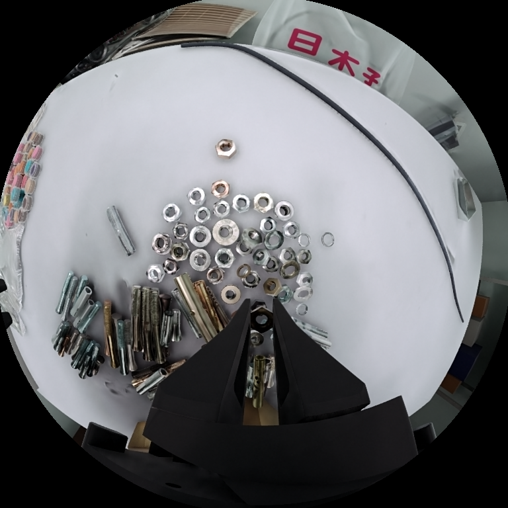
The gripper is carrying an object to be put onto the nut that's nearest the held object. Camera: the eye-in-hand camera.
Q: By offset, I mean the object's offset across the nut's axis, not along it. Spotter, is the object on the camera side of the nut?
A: Yes
